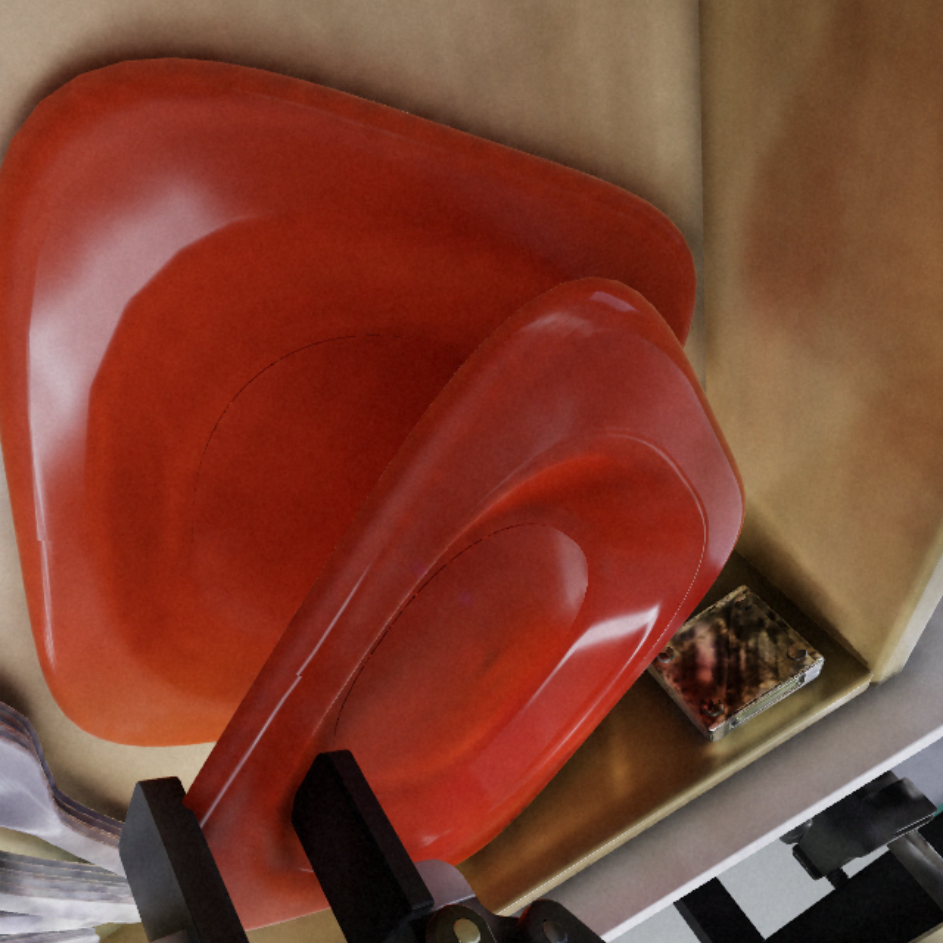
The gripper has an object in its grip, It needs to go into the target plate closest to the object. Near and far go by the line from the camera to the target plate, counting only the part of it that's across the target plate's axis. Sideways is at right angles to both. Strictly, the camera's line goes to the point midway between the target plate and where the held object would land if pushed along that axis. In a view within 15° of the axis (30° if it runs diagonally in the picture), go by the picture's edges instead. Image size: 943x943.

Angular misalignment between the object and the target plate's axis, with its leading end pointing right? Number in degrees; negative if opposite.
-11.3

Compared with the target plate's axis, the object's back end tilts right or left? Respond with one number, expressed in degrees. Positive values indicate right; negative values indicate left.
11.3

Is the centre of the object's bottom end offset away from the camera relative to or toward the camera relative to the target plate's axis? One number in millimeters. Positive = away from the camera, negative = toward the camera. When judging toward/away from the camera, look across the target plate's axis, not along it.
21

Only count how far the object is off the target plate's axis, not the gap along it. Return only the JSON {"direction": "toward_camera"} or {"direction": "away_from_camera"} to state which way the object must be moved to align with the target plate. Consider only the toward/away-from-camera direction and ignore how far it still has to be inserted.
{"direction": "toward_camera"}
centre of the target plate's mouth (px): (376, 533)
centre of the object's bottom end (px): (468, 664)
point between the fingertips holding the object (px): (237, 793)
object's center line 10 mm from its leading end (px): (494, 688)
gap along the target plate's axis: 35 mm
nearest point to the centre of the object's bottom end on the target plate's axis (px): (436, 624)
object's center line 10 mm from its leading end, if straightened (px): (487, 692)
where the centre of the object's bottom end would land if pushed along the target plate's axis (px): (410, 577)
